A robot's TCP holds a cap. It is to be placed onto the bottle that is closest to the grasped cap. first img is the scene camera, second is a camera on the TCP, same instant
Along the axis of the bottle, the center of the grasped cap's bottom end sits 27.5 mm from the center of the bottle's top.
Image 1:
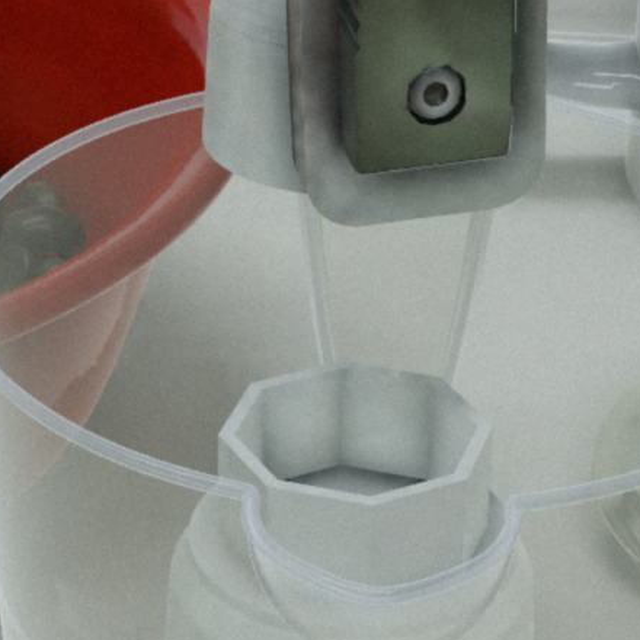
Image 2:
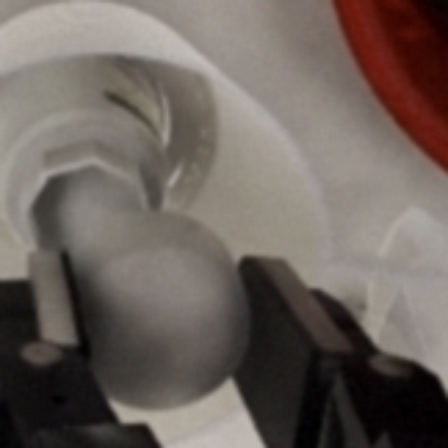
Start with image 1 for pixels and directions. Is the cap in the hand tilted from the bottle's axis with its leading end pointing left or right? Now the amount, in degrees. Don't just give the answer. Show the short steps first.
Leading end at [374, 125]
10 mm back along its center line: [370, 23]
If it were straight, that would be at [378, 25]
The difference has a component of 8.0 px left
At about 10.94 px/mm, that's 8.0 / 10.94 = 0.7 mm
Its back end leans asin(0.7 / 10) = 4° that way, so its leading end points right
Final answer: Right, 4°
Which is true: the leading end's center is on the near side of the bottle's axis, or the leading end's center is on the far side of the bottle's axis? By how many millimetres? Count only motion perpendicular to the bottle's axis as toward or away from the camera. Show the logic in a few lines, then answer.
Image 1: leading end at [374, 125], bottle at [356, 430]
Image 2: leading end at [145, 298], bottle at [85, 220]
Let g be the gap along the axis, d the offset away from image 1's camera, and s the offset to the right in image 1
s ≈ 0.7 mm
In image 1 it looks 28.4 mm out along the axis: 0.85 g + 0.52 d = 28.4
In image 2 it looks 8.6 mm across the axis (right is positive): 0.94 d - 0.35 s = 8.6
Solving: g = 27.7 mm, d = 9.4 mm
Final answer: Far side, 9.4 mm
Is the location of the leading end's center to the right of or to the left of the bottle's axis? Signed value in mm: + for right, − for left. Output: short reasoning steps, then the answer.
Leading end at [374, 125], bottle at [356, 430]
Gap along the axis ≈ 27.5 mm
Pushed straight on, it lands at [365, 380]
Its miss has a component of 7.5 px right
Scale that way ≈ 10.29 px/mm
Offset = 7.5 / 10.29 = 0.7 mm
Final answer: 0.7
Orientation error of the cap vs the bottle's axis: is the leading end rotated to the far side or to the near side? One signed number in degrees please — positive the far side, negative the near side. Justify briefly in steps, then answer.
Leading end at [374, 125]
10 mm back along its center line: [370, 23]
If it were straight, that would be at [378, 25]
The difference has a component of 2.3 px to the far side
At about 4.52 px/mm, that's 2.3 / 4.52 = 0.5 mm
Its back end leans asin(0.5 / 10) = 3° that way, so its leading end points to the near side
Final answer: -3
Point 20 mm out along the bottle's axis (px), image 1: [362, 244]
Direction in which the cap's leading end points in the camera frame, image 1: [0.05, 0.85, 0.53]
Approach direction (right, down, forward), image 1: [-0.02, 0.82, 0.58]
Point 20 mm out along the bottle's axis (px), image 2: [90, 264]
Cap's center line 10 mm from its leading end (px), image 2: [155, 323]
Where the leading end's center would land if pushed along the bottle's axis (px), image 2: [132, 234]
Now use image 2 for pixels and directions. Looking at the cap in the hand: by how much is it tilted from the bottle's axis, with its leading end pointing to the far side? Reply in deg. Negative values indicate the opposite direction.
3
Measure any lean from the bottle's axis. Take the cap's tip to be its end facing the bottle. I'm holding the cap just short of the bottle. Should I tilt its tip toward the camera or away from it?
Toward the camera.
